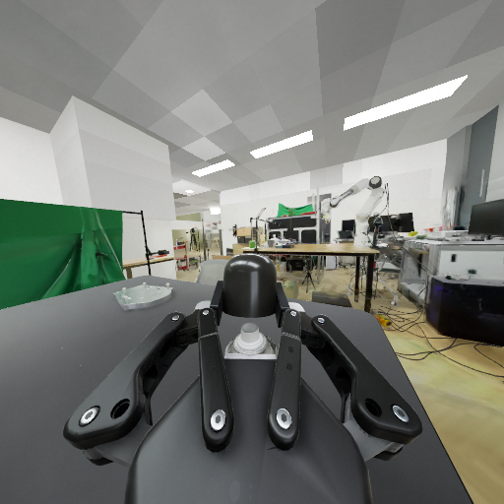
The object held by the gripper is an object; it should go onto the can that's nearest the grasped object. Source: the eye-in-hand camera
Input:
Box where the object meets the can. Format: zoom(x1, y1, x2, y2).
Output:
zoom(160, 240, 300, 380)
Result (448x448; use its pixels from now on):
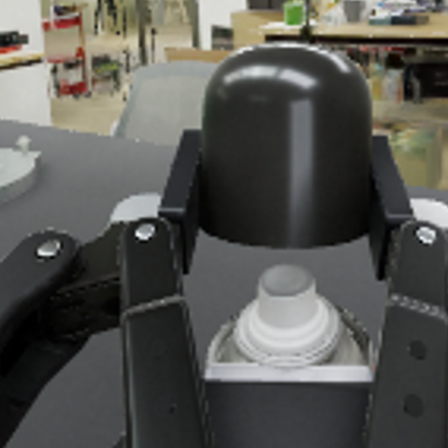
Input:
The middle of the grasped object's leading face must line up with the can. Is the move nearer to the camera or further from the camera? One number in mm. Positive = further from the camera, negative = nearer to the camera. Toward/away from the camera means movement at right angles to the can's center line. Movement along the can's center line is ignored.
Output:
-4.6
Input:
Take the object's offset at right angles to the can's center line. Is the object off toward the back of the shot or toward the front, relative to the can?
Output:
Toward the back
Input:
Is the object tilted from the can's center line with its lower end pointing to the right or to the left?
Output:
Left
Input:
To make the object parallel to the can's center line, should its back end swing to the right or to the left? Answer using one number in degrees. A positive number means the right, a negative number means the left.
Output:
-5
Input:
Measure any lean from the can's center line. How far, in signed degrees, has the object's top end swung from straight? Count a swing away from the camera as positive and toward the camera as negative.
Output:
+13°
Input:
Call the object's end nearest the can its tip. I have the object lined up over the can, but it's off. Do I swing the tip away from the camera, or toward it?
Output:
Away from the camera.
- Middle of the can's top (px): (285, 278)
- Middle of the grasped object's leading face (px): (284, 219)
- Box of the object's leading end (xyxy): [196, 199, 372, 249]
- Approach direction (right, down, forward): [0.05, 0.99, 0.12]
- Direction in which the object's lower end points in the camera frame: [-0.03, 0.99, -0.11]
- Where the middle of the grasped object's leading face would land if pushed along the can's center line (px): (287, 269)
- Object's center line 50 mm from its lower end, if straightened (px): (275, 57)
